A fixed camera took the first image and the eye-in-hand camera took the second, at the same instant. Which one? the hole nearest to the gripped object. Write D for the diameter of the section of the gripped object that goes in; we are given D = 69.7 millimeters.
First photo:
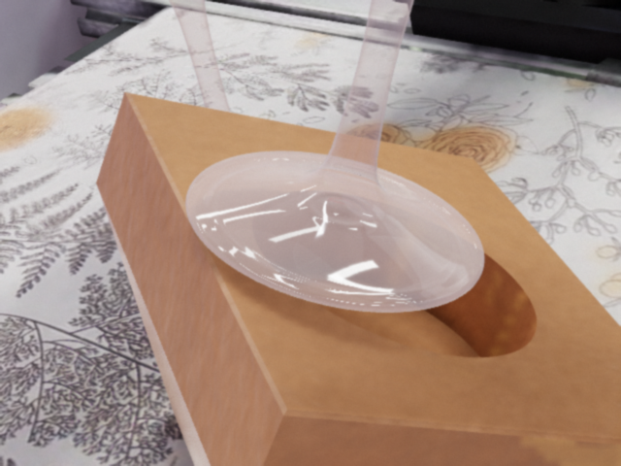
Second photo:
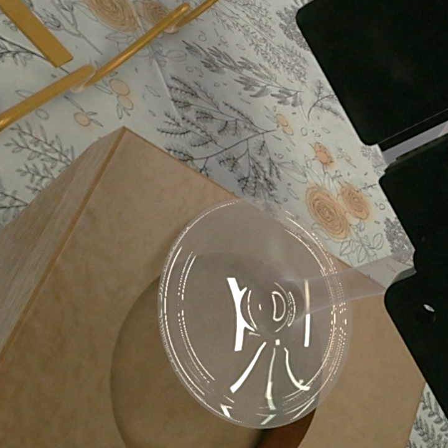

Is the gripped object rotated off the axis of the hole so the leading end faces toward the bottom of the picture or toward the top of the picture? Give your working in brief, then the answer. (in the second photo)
Leading end at (259, 308)
50 mm back along its center line: (363, 281)
If it were straight, that would be at (356, 305)
The difference has a component of 25.2 px toward the top of the picture
At about 3.9 px/mm, that's 25.2 / 3.9 = 6.5 mm
Its back end leans asin(6.5 / 50) = 7° that way, so its leading end points toward the bottom of the picture
So: down
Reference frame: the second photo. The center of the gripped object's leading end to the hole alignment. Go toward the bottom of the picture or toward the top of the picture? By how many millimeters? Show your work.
Leading end at (259, 308), hole at (224, 371)
Gap along the axis ≈ 8.0 mm
Pushed straight in, it lands at (247, 309)
Its miss has a component of 62.5 px toward the top of the picture
Scale that way ≈ 3.3 px/mm
Offset = 62.5 / 3.3 = 18.9 mm
So: down, 18.9 mm
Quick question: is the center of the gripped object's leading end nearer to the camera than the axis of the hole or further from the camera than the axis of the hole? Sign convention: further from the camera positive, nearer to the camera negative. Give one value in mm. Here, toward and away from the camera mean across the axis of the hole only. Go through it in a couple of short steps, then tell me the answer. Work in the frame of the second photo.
The second photo: leading end at (259, 308), hole at (224, 371)
The first photo: leading end at (335, 229), hole at (396, 267)
Let g be the gap along the axis, d the offset away from the second photo's camera, and s the offset downward in the second photo
s ≈ -18.9 mm
In the second photo it looks 8.3 mm out along the axis: 0.46 g + 0.88 d + 0.07 s = 8.3
In the first photo it looks 2.5 mm out along the axis: 0.91 g + 0.23 d + 0.34 s = 2.5
Solving: g = 8.1 mm, d = 6.7 mm
So: 6.7
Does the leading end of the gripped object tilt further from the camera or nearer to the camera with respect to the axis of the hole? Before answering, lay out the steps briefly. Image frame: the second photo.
If it were straight, the gripped object would be seen about 30° from end-on
It's seen about 34° from end-on
Its back end leans 34 - 30 = 4° further from the camera, so its leading end points nearer to the camera
So: nearer
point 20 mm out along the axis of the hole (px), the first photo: (426, 195)
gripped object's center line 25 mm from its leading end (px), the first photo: (359, 132)
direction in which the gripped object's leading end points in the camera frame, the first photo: [-0.21, 0.86, 0.47]
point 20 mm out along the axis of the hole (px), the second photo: (257, 374)
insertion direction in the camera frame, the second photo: [-0.56, 0.18, 0.81]
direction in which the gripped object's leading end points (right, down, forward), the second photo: [-0.60, 0.29, 0.74]
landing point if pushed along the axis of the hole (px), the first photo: (323, 259)
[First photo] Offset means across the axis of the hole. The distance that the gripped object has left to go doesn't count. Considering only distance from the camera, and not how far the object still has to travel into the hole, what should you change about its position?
Move it farther from the camera
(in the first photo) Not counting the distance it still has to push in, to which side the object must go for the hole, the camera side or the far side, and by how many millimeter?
To the far side, 11.4 mm.
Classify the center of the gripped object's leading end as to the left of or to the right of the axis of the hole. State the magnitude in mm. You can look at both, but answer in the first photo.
left, 16.5 mm
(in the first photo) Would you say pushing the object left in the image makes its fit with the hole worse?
Yes
